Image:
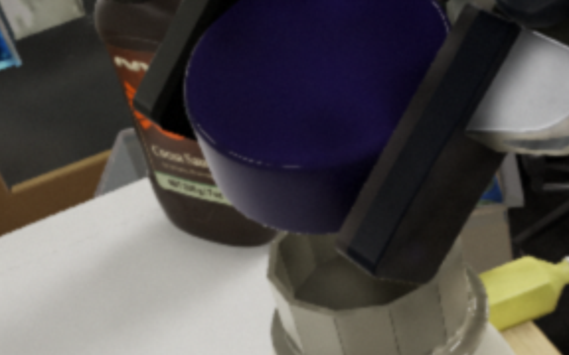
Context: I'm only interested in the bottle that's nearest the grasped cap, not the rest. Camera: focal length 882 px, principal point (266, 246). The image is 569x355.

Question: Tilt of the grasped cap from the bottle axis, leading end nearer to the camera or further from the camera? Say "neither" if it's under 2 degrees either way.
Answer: Further
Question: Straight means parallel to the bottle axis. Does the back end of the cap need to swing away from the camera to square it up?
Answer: Yes
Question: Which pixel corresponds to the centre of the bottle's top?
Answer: (362, 246)
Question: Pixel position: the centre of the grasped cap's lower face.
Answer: (332, 131)
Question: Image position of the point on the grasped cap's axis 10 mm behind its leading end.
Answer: (320, 90)
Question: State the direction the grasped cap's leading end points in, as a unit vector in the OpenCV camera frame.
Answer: [0.24, 0.52, 0.82]
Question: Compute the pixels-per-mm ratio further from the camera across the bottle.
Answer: 3.5
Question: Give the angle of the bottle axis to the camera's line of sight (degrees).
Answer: 51 degrees
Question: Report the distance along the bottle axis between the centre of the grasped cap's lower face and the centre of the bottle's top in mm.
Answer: 24.4 mm
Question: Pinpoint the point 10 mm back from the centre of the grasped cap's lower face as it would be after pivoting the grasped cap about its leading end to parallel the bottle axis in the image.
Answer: (318, 77)
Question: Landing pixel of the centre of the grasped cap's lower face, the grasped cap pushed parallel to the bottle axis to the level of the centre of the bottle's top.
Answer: (360, 245)
